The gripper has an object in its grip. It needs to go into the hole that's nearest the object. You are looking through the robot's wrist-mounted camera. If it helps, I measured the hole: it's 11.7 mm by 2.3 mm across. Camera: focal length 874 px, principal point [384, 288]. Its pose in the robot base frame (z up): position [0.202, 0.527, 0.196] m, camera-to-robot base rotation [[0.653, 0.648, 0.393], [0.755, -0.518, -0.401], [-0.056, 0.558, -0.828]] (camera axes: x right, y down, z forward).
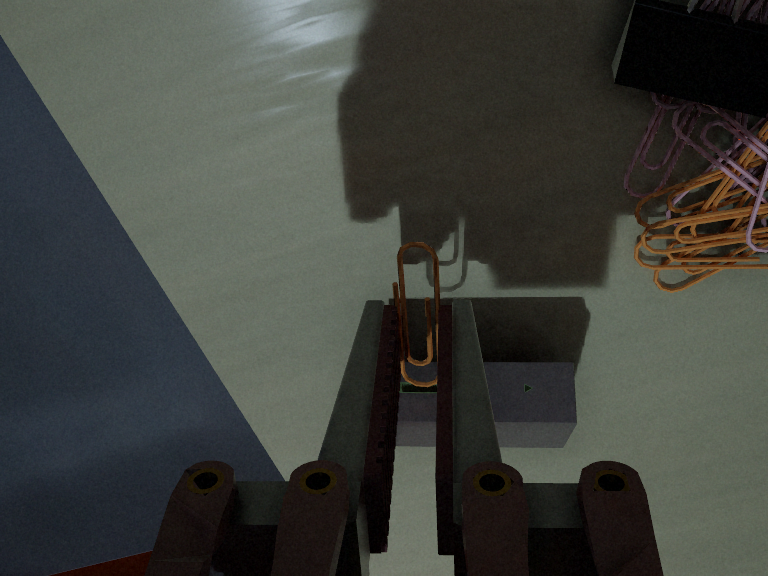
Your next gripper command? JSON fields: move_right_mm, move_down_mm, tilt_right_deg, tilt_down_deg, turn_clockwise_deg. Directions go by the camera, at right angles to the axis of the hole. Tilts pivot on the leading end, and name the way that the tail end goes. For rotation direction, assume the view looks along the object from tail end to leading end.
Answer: {"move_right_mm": 0.4, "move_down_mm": -0.9, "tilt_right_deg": 0, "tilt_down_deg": 24, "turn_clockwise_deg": -6}
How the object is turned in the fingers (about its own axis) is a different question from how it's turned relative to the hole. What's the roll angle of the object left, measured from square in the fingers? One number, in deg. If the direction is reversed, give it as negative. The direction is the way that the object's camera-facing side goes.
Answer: 7
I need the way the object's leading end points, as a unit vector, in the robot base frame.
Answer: [0.78, -0.60, -0.18]
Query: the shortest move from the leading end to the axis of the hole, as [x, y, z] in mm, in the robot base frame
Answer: [-0.2, 0.6, -0.7]
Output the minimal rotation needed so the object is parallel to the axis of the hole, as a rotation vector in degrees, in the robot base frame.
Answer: [15, 19, 0]
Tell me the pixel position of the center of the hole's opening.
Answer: [424, 387]
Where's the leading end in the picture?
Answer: [422, 385]
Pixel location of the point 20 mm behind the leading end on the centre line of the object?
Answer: [418, 330]
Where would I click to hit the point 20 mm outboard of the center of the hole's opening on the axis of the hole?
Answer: [421, 365]
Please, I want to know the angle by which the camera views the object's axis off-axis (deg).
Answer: 39 degrees
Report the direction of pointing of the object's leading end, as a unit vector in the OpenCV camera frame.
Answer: [0.07, 0.71, 0.70]
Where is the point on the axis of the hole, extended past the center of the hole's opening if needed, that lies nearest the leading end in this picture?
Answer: [423, 382]
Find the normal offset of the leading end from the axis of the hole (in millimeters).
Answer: 1.0 mm
